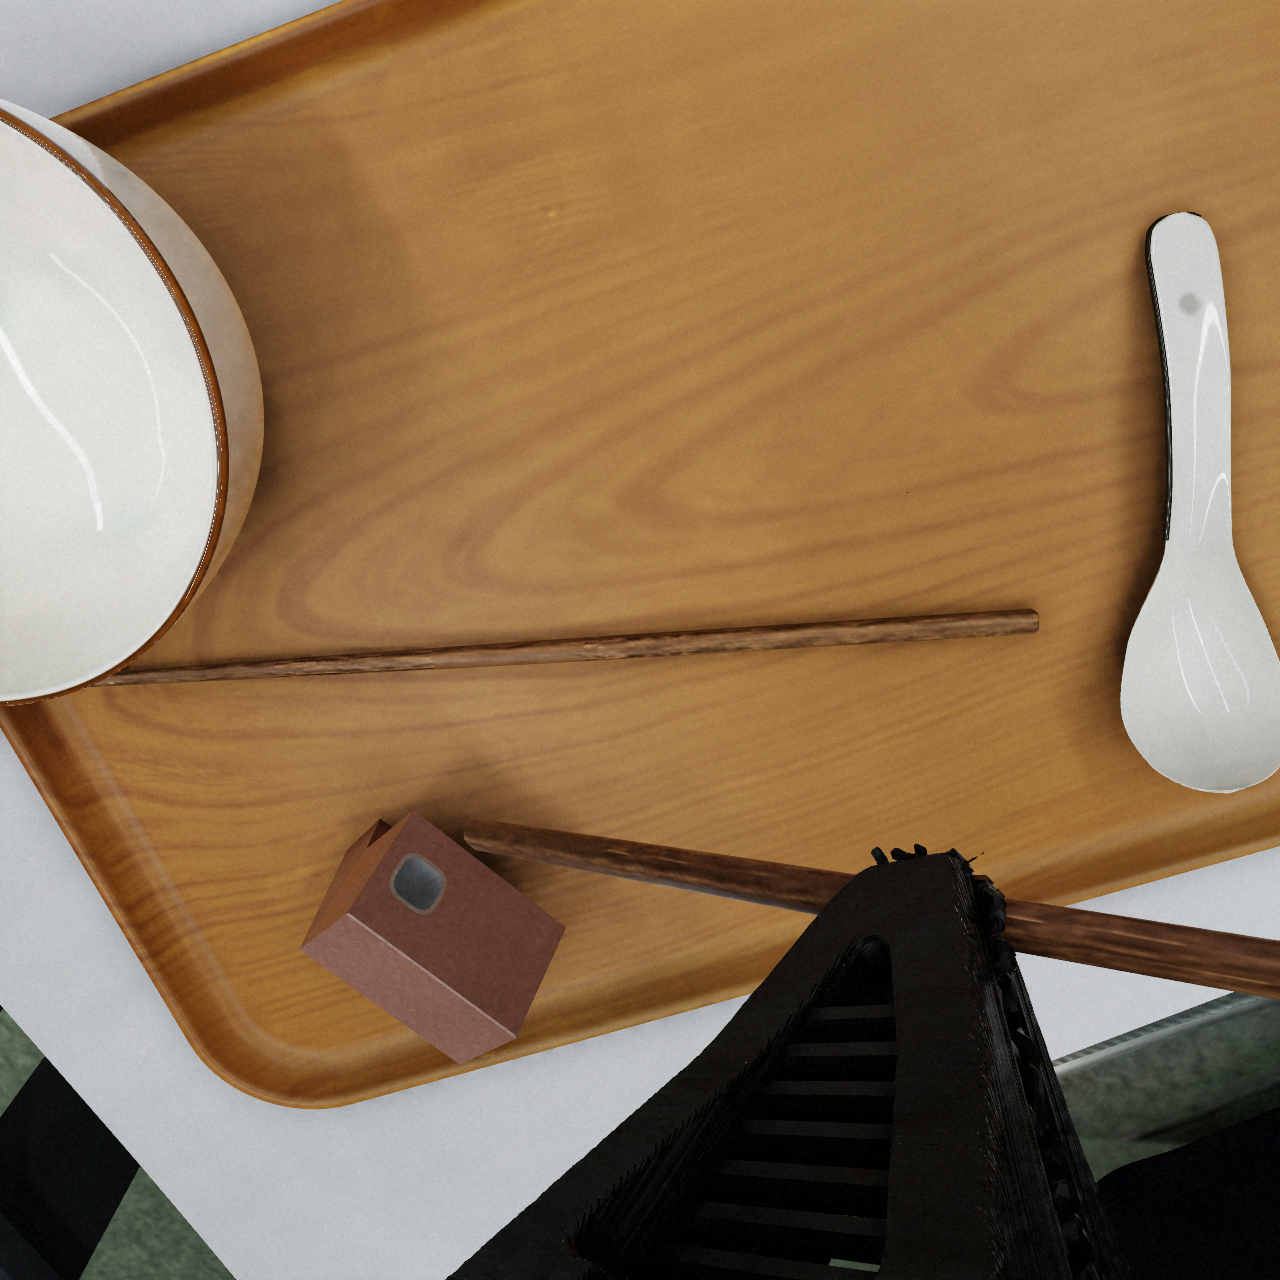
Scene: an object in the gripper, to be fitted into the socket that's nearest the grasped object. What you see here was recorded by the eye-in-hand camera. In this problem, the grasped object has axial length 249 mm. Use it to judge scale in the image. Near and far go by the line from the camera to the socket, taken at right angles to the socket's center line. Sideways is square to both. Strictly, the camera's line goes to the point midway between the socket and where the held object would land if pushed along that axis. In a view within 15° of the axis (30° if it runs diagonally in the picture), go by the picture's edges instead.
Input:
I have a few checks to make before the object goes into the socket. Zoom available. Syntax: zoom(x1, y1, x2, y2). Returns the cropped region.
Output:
zoom(370, 730, 590, 950)
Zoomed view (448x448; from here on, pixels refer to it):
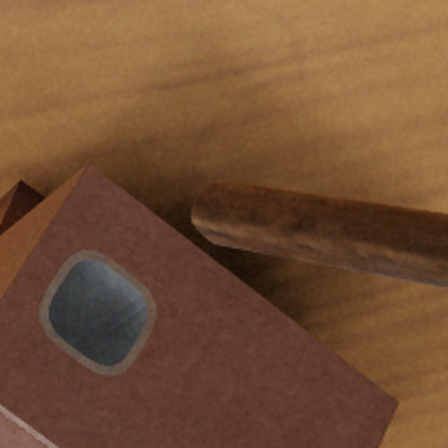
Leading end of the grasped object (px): (215, 211)
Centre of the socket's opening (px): (98, 312)
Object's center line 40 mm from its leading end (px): (419, 246)
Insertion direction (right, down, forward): [-0.59, 0.48, 0.65]
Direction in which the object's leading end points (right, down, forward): [-0.59, 0.06, 0.80]
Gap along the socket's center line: 31.4 mm
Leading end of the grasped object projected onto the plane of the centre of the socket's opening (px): (82, 309)

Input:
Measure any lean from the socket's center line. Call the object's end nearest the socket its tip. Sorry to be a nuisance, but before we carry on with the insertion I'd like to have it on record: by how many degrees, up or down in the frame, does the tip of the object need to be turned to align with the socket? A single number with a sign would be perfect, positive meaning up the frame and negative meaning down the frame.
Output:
-20°

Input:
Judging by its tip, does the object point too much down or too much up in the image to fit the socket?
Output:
up

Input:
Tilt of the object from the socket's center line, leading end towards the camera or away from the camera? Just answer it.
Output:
Away

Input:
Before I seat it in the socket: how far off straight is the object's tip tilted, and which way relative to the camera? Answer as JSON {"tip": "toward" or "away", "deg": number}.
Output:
{"tip": "away", "deg": 16}

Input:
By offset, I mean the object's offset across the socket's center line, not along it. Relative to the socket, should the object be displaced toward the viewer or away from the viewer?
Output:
Away from the viewer

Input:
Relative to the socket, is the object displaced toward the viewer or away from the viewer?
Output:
Toward the viewer
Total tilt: 26°
